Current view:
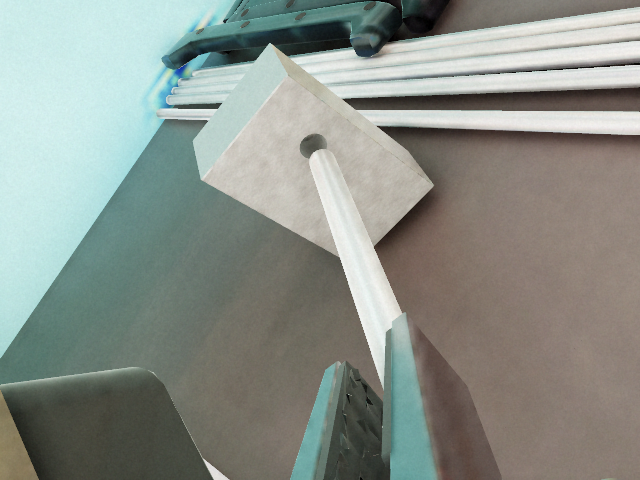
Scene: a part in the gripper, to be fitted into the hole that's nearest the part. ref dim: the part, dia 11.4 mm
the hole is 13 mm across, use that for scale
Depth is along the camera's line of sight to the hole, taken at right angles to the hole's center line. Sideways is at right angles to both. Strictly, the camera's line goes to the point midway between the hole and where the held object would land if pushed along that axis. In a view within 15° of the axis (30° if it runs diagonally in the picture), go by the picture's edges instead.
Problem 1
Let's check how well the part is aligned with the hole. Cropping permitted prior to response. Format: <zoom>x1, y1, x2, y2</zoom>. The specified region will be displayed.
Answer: <zoom>270, 110, 410, 250</zoom>
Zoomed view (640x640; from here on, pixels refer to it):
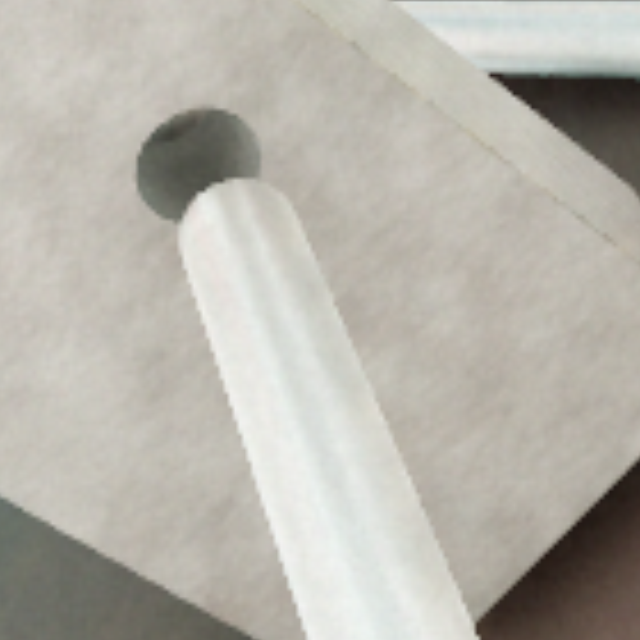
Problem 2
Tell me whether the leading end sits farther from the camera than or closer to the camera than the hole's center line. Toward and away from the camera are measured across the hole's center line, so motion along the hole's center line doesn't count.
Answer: closer
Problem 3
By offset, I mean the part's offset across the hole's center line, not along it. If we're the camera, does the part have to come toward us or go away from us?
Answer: away from us
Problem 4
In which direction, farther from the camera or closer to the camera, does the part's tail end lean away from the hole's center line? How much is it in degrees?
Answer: closer, 10 degrees
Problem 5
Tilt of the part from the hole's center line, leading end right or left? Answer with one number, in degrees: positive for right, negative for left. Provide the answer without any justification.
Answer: 3
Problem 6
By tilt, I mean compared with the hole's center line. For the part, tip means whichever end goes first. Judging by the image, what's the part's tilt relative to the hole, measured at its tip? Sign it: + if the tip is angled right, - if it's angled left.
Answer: 3°
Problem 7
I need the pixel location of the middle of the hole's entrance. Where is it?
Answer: [198, 166]
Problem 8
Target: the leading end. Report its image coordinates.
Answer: [238, 234]
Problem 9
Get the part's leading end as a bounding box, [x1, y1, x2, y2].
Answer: [179, 178, 296, 289]
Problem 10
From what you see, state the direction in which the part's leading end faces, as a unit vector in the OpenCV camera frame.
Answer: [-0.15, -0.51, 0.85]
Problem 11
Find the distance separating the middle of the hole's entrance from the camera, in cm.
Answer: 27.6 cm
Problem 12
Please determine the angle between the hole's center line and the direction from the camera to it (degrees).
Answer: 33 degrees
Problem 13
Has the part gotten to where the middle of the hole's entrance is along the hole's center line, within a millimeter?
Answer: no
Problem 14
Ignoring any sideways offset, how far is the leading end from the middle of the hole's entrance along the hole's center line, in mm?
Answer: 16.0 mm
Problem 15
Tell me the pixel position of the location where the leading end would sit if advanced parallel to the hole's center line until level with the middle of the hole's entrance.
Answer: [195, 153]
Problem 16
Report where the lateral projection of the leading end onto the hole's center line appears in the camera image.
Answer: [241, 247]
